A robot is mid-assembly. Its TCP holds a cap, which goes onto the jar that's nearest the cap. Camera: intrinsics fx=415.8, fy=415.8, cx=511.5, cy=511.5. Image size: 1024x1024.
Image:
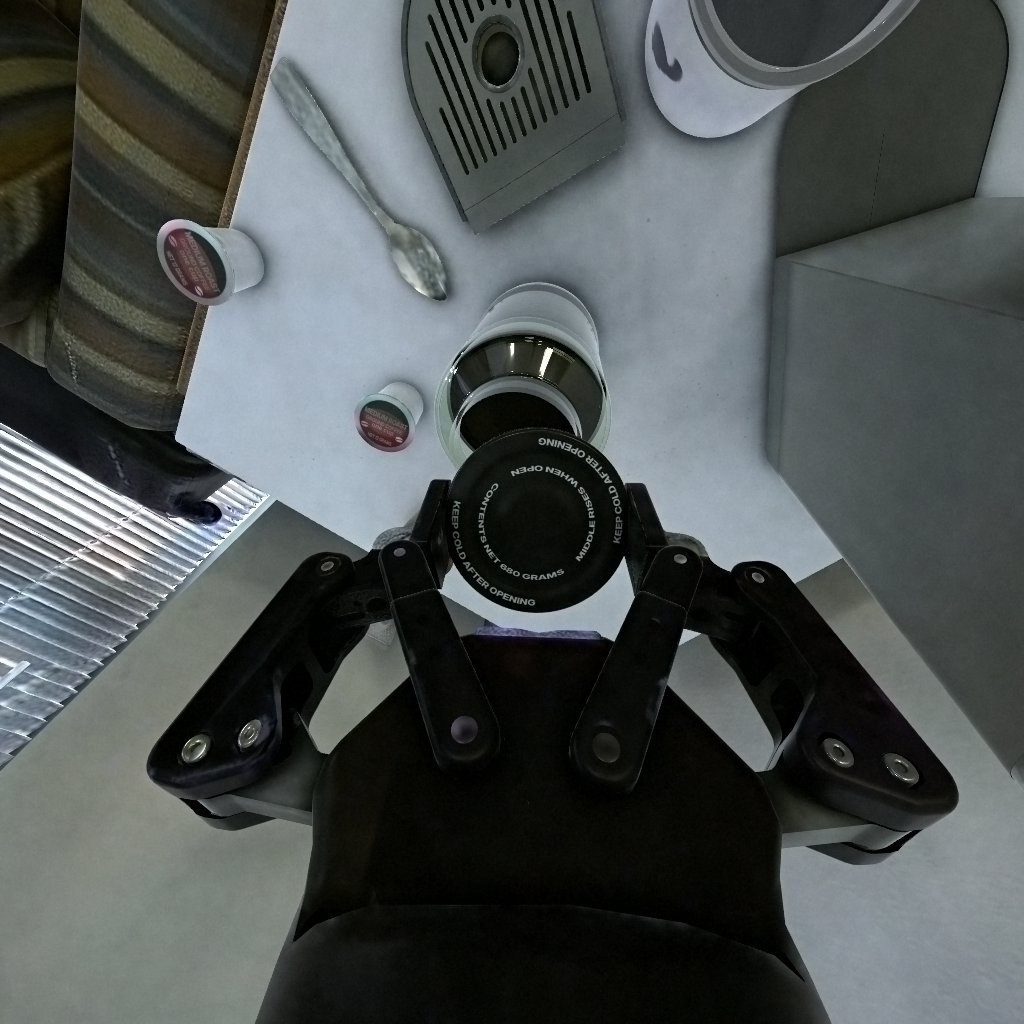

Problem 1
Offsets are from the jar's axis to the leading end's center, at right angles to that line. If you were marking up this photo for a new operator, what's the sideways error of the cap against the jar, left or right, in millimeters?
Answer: Right, 12.5 mm

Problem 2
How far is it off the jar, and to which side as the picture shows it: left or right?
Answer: 12.5 mm to the right

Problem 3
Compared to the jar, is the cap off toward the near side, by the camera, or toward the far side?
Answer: Toward the far side, 3.5 mm.

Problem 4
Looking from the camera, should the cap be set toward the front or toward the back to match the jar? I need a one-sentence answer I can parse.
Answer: It should be set toward the front.

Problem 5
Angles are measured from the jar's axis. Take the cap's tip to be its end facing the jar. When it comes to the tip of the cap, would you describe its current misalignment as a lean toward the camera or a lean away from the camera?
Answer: Away

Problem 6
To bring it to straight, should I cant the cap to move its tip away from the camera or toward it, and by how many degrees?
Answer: Tip toward the camera, 27°

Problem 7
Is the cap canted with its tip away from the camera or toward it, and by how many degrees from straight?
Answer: Tip away from the camera, 27°
